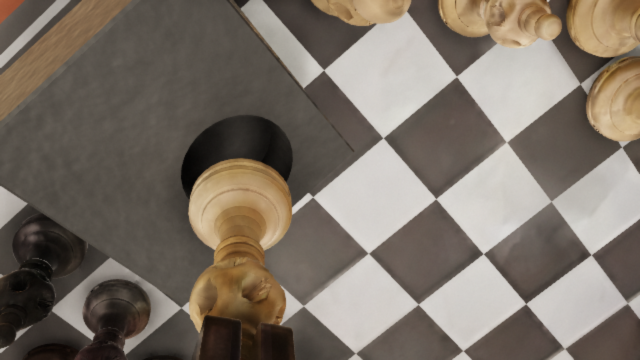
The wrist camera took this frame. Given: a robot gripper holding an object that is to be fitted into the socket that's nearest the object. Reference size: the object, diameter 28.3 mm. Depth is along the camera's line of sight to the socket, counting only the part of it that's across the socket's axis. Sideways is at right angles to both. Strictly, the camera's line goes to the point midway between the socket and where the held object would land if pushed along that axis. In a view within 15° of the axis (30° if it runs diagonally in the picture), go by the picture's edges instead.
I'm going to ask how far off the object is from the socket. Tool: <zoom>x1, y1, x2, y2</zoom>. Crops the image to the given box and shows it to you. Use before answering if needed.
<zoom>130, 30, 430, 330</zoom>
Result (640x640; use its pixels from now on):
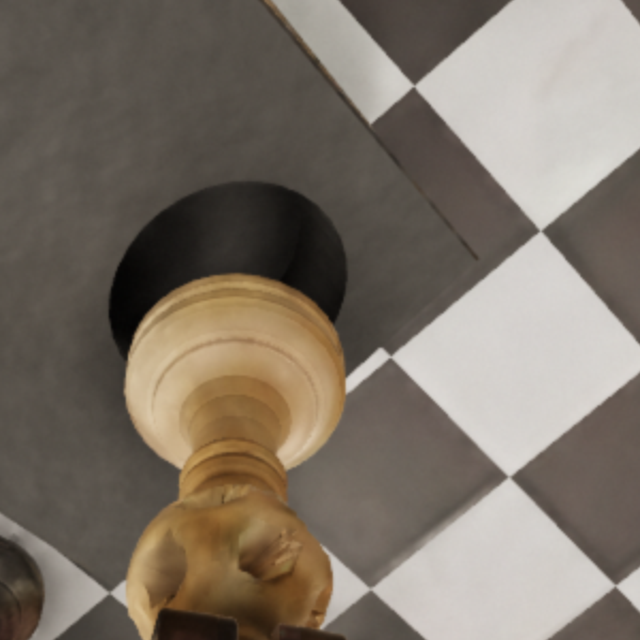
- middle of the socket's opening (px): (232, 295)
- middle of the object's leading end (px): (237, 364)
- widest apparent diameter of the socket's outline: 249 px
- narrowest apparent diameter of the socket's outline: 205 px
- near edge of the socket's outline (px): (174, 202)
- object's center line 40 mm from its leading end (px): (229, 563)
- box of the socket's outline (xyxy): [108, 182, 347, 400]
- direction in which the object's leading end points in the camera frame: [-0.09, -0.50, 0.86]
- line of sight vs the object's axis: 32 degrees
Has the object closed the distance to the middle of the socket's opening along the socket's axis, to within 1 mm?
no
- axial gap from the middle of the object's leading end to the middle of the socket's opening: 9.1 mm
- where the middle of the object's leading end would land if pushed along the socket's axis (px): (216, 330)
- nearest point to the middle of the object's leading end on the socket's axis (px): (253, 328)
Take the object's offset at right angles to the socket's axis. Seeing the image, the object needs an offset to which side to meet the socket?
The right
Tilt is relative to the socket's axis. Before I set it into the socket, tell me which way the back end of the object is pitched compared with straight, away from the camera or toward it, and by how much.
Toward the camera by 9°
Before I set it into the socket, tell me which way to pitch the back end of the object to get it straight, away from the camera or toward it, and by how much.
Away from the camera by 9°
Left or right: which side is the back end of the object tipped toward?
Left
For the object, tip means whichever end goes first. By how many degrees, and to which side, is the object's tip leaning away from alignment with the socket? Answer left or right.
17 degrees, right
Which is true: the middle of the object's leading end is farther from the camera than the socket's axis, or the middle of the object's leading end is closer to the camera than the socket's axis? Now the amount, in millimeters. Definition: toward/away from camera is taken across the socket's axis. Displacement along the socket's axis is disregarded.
farther, 3.6 mm
